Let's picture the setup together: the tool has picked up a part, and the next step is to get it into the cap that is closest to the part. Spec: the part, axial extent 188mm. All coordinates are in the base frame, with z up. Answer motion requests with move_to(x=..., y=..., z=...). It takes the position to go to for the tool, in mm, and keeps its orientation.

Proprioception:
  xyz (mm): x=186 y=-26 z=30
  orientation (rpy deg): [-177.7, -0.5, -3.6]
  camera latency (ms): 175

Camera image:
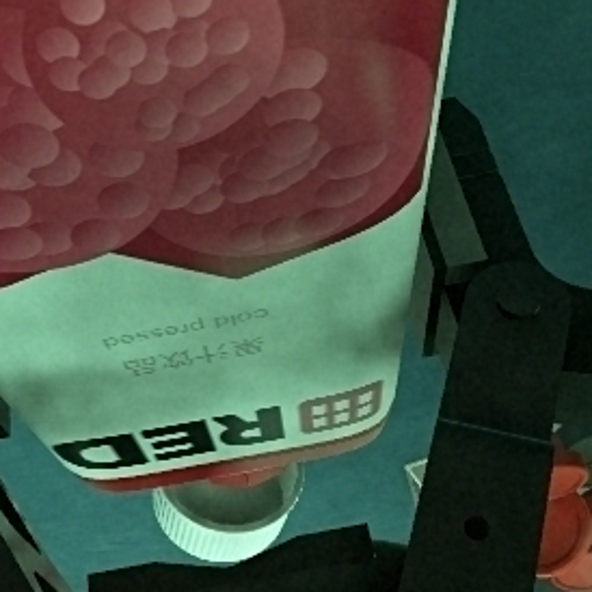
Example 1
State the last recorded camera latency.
175 ms
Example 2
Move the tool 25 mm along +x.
move_to(x=211, y=-26, z=30)
